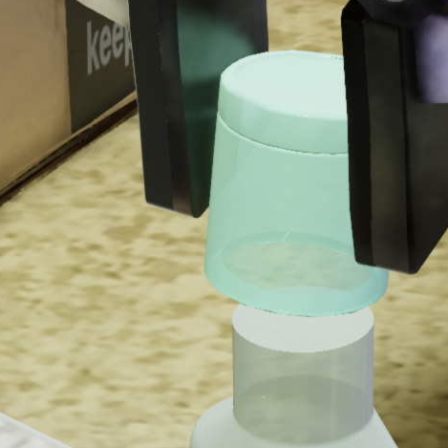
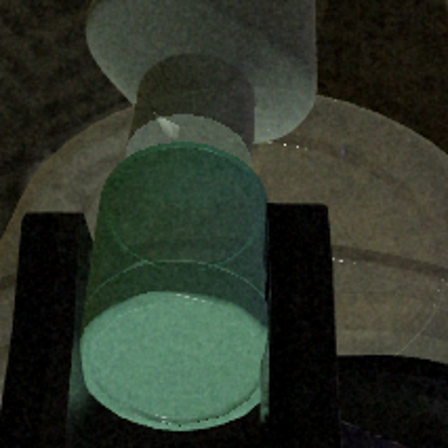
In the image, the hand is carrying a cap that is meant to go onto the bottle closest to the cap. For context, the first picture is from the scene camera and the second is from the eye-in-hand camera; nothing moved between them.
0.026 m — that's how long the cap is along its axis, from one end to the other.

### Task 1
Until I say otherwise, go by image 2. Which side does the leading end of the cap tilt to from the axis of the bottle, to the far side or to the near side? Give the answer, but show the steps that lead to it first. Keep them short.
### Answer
If it were straight, the cap would be seen about 47° from end-on
It's seen about 42° from end-on
Its back end leans 47 - 42 = 5° to the near side, so its leading end points to the far side
Answer: Far side
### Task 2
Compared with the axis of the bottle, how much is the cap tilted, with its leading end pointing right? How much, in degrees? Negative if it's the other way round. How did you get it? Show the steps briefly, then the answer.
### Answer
Leading end at (184, 207)
20 mm back along its center line: (179, 326)
If it were straight, that would be at (167, 336)
The difference has a component of 10.0 px right
At about 8.63 px/mm, that's 10.0 / 8.63 = 1.2 mm
Its back end leans asin(1.2 / 20) = 3° that way, so its leading end points left
Answer: -3
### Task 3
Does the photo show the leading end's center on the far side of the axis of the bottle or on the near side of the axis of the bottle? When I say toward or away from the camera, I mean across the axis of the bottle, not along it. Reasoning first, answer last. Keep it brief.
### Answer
Image 2: leading end at (184, 207), bottle at (188, 162)
Image 1: leading end at (295, 278), bottle at (303, 318)
Let g be the gap along the axis, d the offset away from image 2's camera, and s the offset to the right in image 2
s ≈ 0.2 mm
In image 2 it looks 5.8 mm out along the axis: 0.7 g + 0.71 d = 5.8
In image 1 it looks 4.9 mm out along the axis: 0.88 g - 0.39 d - 0.26 s = 4.9
Solving: g = 6.4 mm, d = 1.8 mm
Answer: Far side
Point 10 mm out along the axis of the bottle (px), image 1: (302, 245)
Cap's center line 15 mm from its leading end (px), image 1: (307, 164)
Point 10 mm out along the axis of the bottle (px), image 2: (181, 218)
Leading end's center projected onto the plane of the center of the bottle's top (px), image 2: (188, 172)
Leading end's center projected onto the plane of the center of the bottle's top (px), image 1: (296, 324)
